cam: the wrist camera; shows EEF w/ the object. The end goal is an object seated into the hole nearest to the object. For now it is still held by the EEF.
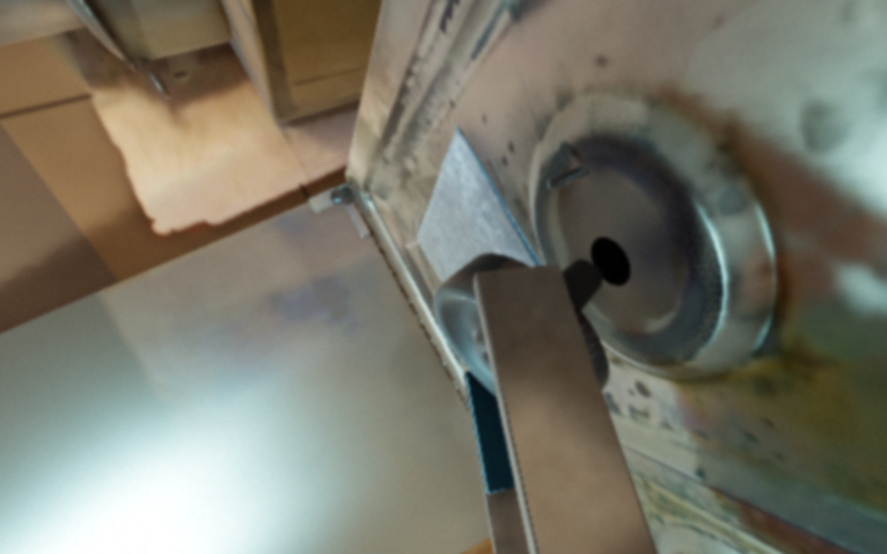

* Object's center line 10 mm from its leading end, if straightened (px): [569, 285]
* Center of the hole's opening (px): [609, 262]
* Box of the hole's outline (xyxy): [590, 237, 630, 285]
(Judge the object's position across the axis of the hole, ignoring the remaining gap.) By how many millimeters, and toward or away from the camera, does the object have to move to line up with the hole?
2 mm toward the camera.
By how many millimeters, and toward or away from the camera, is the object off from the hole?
2 mm away from the camera.
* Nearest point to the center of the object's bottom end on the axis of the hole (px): [591, 273]
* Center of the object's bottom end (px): [587, 273]
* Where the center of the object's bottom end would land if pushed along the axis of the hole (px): [606, 262]
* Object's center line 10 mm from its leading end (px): [573, 288]
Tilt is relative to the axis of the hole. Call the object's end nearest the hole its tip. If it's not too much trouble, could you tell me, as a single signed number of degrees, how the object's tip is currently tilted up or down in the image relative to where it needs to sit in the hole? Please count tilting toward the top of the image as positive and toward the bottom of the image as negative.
+11°
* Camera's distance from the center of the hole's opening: 16.2 cm
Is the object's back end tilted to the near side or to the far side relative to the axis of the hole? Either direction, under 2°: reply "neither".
Near side
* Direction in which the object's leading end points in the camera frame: [0.64, -0.62, 0.45]
